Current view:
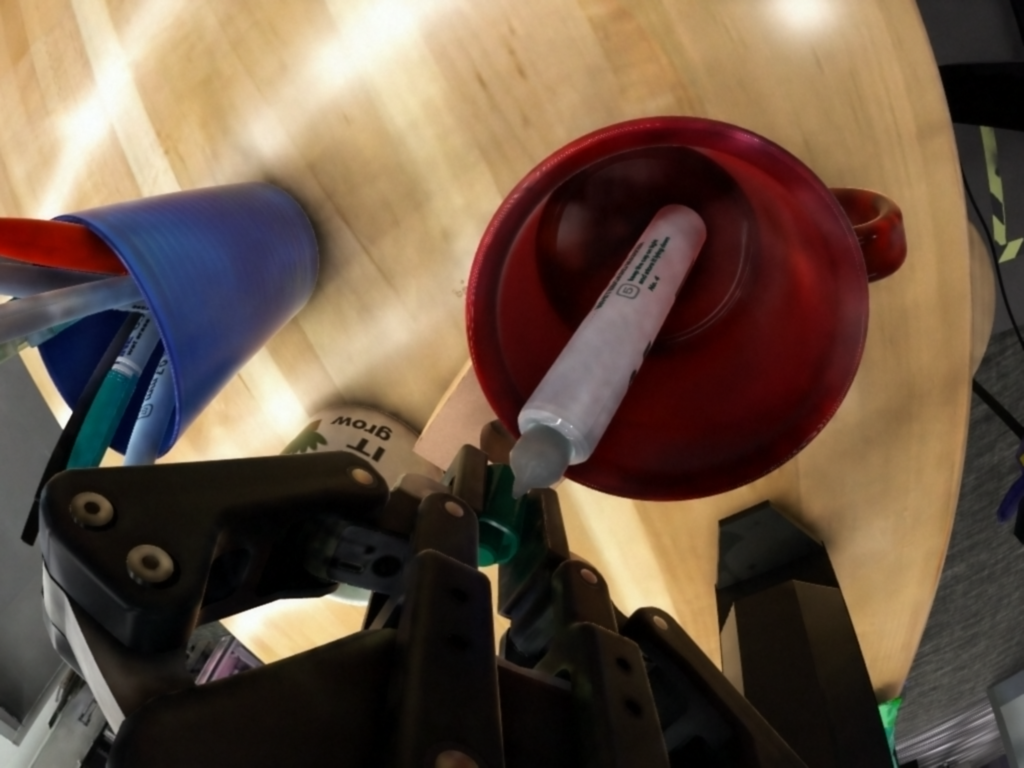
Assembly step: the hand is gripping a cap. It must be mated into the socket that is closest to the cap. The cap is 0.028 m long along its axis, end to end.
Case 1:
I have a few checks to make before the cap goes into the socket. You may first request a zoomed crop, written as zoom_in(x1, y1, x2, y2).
zoom_in(360, 300, 680, 620)
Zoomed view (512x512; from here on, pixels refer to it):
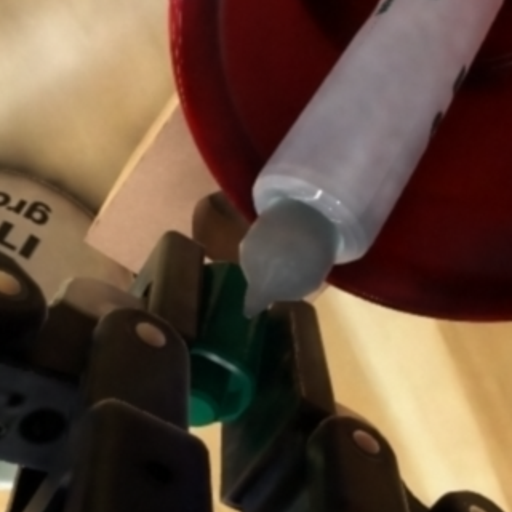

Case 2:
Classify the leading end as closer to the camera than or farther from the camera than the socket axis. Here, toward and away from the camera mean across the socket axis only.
closer

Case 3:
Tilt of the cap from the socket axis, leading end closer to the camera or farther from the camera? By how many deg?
closer, 1°
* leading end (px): (226, 294)
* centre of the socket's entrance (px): (243, 232)
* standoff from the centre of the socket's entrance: 29 mm
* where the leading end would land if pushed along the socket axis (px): (252, 203)
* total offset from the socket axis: 8 mm
